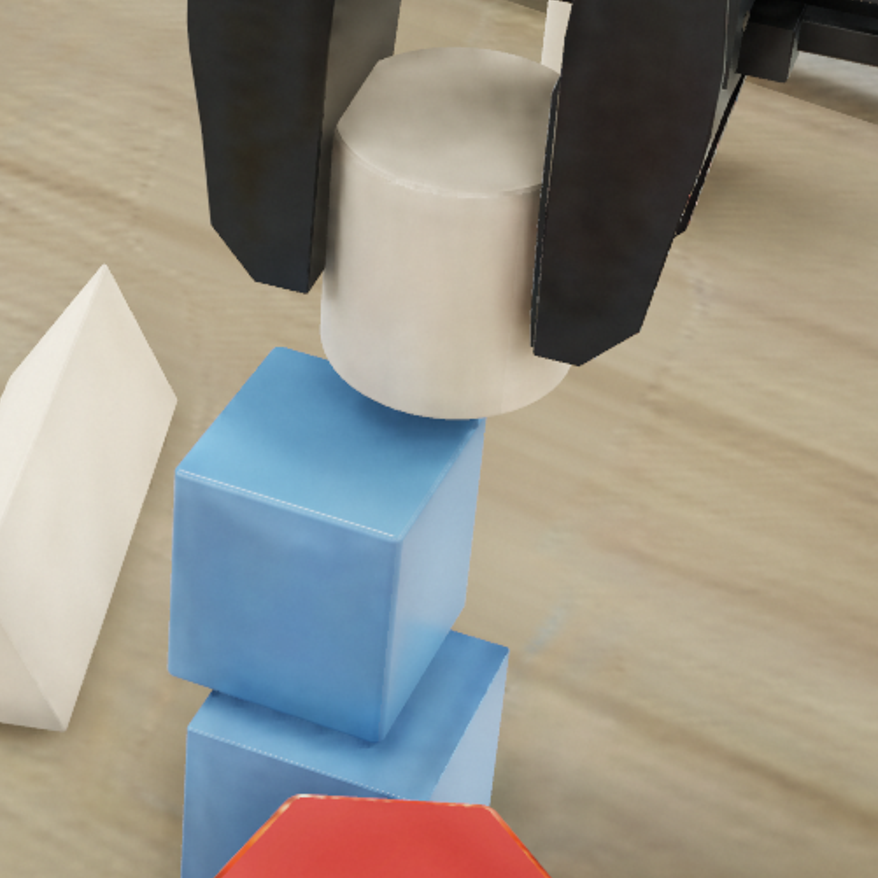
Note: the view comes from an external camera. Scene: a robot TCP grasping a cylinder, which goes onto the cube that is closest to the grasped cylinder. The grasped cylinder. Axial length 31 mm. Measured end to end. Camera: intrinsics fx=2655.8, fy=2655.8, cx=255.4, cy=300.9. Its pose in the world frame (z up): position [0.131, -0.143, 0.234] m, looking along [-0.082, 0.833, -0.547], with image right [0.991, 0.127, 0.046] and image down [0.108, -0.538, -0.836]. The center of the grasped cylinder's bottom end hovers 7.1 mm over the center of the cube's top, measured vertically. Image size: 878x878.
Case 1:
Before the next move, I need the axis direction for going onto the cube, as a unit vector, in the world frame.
[0.00, 0.00, -1.00]
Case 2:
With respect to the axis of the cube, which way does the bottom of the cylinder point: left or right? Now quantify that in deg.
Right, 1 deg
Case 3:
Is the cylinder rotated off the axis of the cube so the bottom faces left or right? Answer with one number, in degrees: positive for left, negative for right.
-1
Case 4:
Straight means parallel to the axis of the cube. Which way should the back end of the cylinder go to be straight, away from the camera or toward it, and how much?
Away from the camera, 5 degrees.
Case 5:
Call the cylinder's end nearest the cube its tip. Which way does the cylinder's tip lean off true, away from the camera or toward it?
Away
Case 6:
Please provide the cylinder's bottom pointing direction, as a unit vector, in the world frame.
[0.02, 0.08, -1.00]
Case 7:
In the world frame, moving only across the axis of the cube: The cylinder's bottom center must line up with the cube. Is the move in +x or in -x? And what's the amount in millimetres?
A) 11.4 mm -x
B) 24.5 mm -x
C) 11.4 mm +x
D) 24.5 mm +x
A
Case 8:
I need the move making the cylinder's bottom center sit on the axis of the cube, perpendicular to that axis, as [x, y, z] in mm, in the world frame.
[-11.4, -11.1, 0.0]
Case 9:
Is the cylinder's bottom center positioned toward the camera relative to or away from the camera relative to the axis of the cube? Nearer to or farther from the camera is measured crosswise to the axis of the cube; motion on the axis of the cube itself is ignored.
Away
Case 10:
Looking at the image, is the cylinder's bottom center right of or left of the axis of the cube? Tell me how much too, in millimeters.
Right, 11.7 mm
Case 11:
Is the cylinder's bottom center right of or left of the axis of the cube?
Right
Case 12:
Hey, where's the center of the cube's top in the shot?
(334, 436)
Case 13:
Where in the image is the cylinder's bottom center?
(447, 340)
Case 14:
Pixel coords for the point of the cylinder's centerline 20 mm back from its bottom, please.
(459, 197)
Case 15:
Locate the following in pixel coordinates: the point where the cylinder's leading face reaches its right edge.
(575, 350)
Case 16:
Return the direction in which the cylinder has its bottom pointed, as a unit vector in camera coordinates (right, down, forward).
[-0.02, 0.79, 0.61]
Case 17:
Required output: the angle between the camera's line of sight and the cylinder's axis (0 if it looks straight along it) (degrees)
52 deg
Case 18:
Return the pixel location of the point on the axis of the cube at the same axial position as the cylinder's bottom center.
(338, 384)
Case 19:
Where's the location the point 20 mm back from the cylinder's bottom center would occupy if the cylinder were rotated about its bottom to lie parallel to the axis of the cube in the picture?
(463, 190)
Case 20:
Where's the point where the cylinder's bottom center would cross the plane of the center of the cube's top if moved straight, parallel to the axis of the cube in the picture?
(442, 391)
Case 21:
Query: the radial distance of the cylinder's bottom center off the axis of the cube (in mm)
15.9 mm
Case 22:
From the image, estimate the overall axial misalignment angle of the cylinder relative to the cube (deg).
5 deg
